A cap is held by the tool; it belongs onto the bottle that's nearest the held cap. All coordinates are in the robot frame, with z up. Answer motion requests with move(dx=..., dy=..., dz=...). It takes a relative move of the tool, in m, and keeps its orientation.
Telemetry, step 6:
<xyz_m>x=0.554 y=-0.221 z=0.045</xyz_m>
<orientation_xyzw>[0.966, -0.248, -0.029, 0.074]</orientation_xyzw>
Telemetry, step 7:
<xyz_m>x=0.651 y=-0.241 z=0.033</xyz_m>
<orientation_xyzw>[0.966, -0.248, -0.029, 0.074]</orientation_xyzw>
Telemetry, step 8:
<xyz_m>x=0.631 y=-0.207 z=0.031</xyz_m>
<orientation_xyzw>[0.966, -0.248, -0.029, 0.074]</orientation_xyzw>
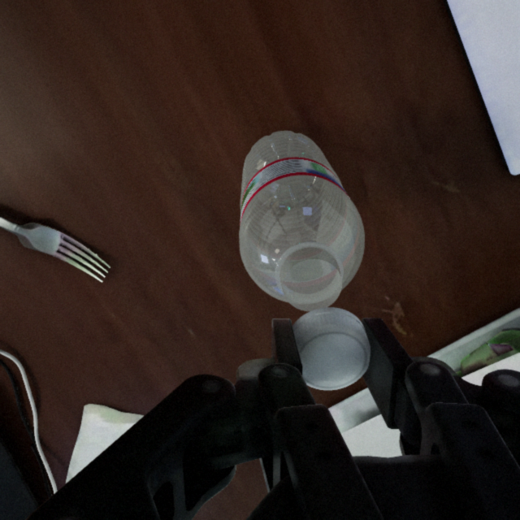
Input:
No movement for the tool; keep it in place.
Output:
move(dx=0.000, dy=0.000, dz=0.000)
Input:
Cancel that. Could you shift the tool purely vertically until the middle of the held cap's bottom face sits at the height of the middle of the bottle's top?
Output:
move(dx=0.000, dy=0.000, dz=-0.027)
